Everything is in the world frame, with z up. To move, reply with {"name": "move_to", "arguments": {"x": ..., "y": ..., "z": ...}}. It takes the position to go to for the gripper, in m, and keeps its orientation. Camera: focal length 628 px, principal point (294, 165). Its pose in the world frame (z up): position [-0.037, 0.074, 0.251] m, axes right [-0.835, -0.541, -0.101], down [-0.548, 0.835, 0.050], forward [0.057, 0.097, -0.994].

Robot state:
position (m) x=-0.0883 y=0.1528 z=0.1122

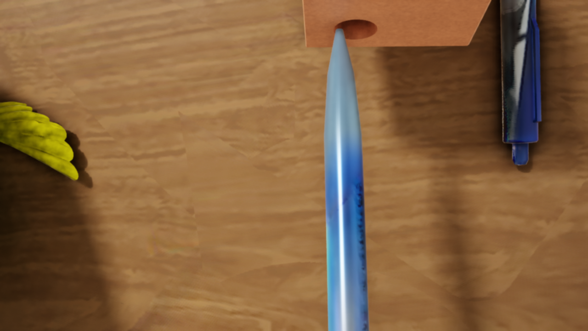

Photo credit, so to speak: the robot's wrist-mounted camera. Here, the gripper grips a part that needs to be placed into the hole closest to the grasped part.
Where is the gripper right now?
x=-0.0883 y=0.1528 z=0.1122
